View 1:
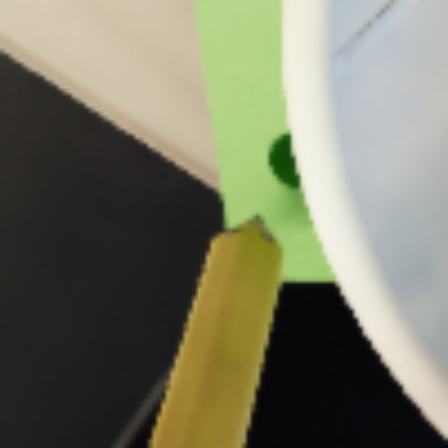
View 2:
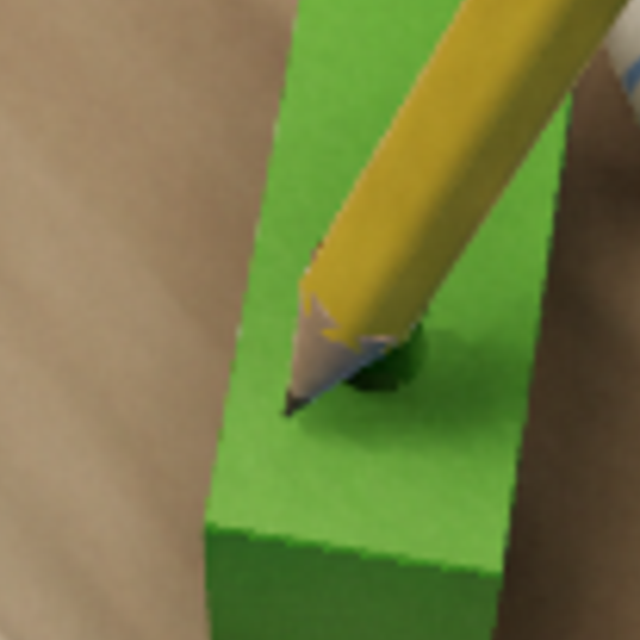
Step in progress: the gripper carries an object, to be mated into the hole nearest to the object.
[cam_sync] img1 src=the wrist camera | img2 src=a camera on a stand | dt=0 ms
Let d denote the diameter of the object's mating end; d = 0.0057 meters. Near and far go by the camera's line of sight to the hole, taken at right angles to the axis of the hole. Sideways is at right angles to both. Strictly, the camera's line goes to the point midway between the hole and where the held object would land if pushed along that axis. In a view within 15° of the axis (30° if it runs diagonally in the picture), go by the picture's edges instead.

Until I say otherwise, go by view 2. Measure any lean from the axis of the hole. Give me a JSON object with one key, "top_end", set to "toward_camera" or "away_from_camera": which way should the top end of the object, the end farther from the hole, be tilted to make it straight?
{"top_end": "toward_camera"}
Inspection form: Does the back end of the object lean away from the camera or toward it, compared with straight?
The back end leans 7° away from the camera.
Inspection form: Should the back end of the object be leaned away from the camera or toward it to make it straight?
The back end should be leaned 7° toward the camera.
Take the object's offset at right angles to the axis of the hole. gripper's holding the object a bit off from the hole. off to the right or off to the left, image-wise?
to the left
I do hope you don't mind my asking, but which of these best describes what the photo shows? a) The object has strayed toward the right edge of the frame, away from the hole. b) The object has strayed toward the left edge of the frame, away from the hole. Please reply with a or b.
b
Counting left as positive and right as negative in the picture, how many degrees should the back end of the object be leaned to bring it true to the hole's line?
16°
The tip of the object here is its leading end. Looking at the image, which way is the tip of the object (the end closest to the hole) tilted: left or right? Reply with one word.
left
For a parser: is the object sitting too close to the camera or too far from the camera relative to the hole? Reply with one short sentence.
It is too close to the camera.
